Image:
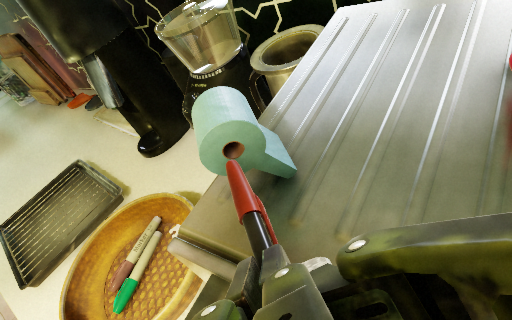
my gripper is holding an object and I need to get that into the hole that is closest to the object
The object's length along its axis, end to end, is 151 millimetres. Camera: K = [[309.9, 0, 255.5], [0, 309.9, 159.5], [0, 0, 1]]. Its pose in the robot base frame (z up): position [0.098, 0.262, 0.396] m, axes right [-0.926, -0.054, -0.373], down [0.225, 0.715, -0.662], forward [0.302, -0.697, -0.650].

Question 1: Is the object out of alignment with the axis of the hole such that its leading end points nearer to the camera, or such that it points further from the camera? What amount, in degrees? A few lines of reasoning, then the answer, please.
If it were straight, the object would be seen about 40° from end-on
It's seen about 44° from end-on
Its back end leans 44 - 40 = 4° further from the camera, so its leading end points nearer to the camera
=> nearer, 4 deg

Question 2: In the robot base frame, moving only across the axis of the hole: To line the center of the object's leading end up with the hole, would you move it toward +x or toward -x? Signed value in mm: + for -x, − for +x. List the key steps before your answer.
Move to the right ≈ 3.4 mm, along [-0.93, -0.32, -0.19]
Move further from the camera ≈ 1.6 mm, along [0.18, 0.06, -0.98]
x: 3.4 × -0.93 + 1.6 × 0.18 = -2.9 mm
=> +2.9

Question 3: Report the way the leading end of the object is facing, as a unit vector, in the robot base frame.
[0.34, -0.94, 0.08]

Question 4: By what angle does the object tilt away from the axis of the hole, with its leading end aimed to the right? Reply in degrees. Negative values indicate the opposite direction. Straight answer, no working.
-2

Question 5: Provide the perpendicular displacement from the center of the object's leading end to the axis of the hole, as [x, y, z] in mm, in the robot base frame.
[-2.8, -1.0, -2.2]

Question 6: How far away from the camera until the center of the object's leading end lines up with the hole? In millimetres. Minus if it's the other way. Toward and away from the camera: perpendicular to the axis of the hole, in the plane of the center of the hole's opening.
+1.6

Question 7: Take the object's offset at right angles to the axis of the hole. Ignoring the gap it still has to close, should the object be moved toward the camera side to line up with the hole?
No

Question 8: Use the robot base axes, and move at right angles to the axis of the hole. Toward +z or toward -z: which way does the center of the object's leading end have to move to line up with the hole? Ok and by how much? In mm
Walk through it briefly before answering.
Move to the right ≈ 3.4 mm, along [-0.93, -0.32, -0.19]
Move further from the camera ≈ 1.6 mm, along [0.18, 0.06, -0.98]
z: 3.4 × -0.19 + 1.6 × -0.98 = -2.2 mm
=> -z, 2.2 mm

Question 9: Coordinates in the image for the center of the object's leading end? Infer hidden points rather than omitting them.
[231, 163]

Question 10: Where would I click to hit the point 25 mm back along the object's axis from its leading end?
[244, 198]

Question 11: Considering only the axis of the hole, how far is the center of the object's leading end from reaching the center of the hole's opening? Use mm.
12.8 mm

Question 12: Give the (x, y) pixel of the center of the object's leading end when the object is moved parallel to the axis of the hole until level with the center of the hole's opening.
[227, 149]

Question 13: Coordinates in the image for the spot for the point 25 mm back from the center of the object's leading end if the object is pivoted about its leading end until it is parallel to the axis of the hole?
[241, 196]
